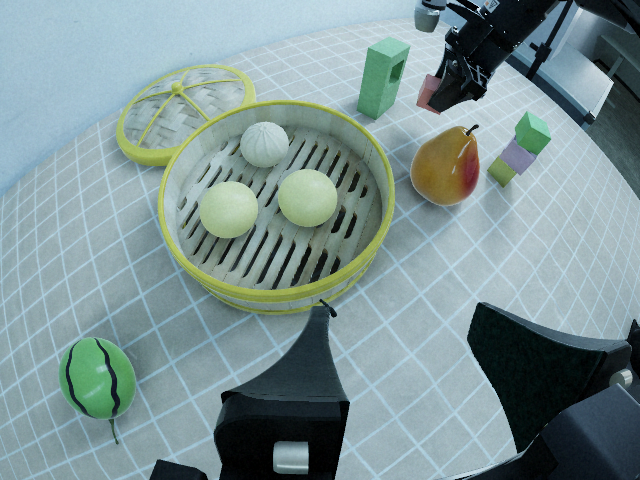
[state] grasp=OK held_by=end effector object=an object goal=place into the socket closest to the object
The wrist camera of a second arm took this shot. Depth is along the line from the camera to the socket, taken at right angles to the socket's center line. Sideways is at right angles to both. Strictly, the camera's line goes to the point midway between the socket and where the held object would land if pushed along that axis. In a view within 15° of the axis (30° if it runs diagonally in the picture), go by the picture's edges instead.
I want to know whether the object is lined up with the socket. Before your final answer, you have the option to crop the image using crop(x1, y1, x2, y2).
crop(360, 50, 460, 150)
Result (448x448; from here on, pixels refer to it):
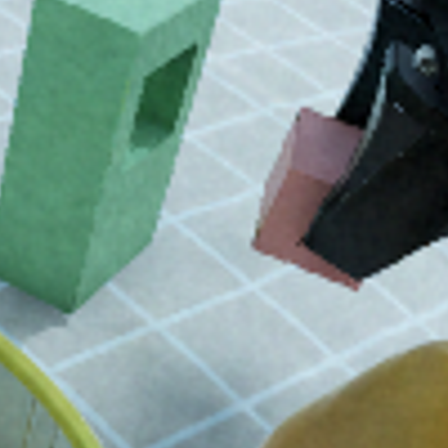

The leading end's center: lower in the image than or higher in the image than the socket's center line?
Lower

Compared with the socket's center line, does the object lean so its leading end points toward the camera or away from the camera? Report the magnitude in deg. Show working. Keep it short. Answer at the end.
If it were straight, the object would be seen about 78° from end-on
It's seen about 96° from end-on
Its tail end leans 96 - 78 = 18° away from the camera, so its leading end points toward the camera
Answer: 18 degrees toward

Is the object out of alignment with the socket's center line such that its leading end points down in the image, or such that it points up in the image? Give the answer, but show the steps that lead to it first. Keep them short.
Leading end at (275, 175)
10 mm back along its center line: (307, 188)
If it were straight, that would be at (305, 192)
The difference has a component of 3.7 px up in the image
At about 3.25 px/mm, that's 3.7 / 3.25 = 1.1 mm
Its tail end leans asin(1.1 / 10) = 6° that way, so its leading end points down in the image
Answer: Down

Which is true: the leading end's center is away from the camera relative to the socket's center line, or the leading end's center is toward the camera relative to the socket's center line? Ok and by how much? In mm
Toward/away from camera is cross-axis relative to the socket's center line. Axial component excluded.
Unclear from this view: probably between 1.0 mm away and 19.0 mm away. I'd look again from closer, or from another side.

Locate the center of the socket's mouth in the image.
(160, 106)

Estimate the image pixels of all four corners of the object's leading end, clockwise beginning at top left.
(300, 103), (289, 166), (249, 249), (263, 184)

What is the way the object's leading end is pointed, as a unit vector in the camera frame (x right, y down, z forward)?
[-0.94, -0.34, 0.04]

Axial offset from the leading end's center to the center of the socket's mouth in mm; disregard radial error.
37.7 mm

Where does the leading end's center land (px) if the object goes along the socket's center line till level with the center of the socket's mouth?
(164, 118)
